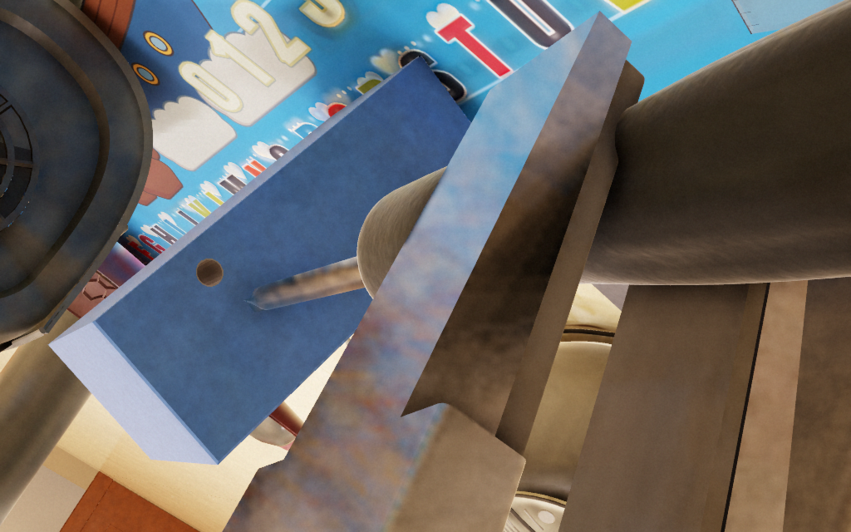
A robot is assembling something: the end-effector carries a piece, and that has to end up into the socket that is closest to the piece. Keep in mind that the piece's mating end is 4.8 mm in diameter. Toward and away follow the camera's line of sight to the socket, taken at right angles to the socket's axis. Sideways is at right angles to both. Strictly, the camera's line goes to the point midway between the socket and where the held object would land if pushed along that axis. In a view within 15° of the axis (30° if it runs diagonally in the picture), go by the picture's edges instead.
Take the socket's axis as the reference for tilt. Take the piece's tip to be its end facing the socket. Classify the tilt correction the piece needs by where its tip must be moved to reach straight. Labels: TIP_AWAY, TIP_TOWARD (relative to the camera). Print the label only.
TIP_TOWARD
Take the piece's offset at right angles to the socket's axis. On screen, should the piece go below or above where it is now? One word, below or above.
above
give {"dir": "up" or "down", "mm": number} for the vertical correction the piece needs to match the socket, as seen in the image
{"dir": "up", "mm": 8.6}
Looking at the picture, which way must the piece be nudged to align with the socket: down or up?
Up
